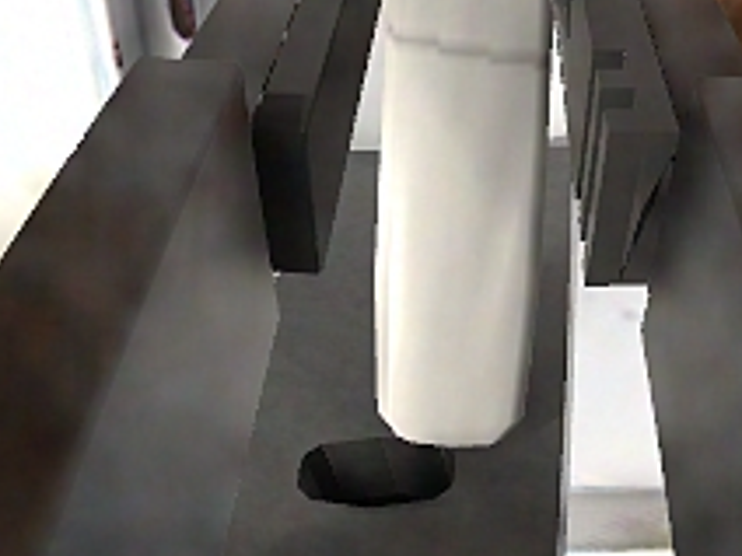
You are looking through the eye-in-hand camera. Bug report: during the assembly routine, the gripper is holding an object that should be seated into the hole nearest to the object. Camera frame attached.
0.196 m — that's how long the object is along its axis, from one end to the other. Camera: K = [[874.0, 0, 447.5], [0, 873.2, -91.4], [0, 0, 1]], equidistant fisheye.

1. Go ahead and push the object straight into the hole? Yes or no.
No. Swing the object's back end 13° left and 12° to the near side, pivoting on its leading end. Move the object 11.3 mm left and 3.2 mm to the far side. Then slide it straight in.
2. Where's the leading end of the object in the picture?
(448, 437)
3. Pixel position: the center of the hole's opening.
(375, 471)
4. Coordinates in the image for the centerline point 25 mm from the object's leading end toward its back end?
(458, 289)
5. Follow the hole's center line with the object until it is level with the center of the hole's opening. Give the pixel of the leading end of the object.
(456, 469)
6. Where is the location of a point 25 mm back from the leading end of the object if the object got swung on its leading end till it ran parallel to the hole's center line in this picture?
(422, 322)
